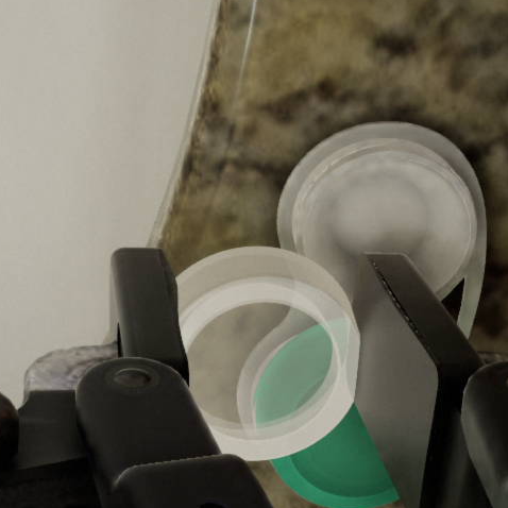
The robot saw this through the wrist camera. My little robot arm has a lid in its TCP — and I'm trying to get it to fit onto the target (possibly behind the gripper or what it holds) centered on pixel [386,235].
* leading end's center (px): (250, 343)
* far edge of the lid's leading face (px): (277, 431)
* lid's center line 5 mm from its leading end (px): (255, 359)
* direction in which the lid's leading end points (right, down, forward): [-0.03, -0.34, 0.94]
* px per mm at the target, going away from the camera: 6.0
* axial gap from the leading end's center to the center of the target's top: 8.8 mm
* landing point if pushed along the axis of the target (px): (245, 316)
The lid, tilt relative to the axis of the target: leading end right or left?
left
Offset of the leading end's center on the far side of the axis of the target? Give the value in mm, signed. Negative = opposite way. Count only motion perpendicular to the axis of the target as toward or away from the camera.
7.1
